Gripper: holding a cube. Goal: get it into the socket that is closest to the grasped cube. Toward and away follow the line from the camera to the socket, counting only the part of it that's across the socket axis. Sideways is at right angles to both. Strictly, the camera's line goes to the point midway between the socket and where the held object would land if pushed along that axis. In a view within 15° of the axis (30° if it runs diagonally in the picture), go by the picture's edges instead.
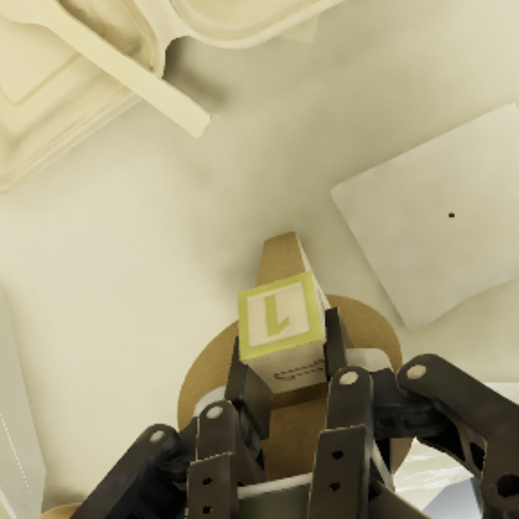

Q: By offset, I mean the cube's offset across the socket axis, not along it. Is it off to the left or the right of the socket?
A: right
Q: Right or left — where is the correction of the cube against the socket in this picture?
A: Left
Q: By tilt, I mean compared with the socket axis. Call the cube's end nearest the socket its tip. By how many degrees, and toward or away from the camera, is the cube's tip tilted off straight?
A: 10.6 degrees, away from the camera.
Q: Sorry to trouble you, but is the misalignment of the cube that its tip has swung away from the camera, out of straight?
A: Yes
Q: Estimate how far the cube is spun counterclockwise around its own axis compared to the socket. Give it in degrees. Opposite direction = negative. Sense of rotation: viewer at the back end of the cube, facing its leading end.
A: 0.3
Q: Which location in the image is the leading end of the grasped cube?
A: (305, 353)
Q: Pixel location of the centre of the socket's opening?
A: (282, 376)
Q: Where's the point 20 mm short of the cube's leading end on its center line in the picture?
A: (288, 327)
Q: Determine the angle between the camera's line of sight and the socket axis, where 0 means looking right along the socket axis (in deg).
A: 43.8
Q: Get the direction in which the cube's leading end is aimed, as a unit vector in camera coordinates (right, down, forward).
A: [0.31, 0.72, 0.62]
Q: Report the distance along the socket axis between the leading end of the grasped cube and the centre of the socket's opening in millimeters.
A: 8.7 mm
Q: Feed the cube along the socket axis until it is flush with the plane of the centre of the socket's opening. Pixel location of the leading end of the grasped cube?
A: (312, 366)
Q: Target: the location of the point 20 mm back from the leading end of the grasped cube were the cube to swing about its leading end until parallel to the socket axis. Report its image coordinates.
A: (287, 319)
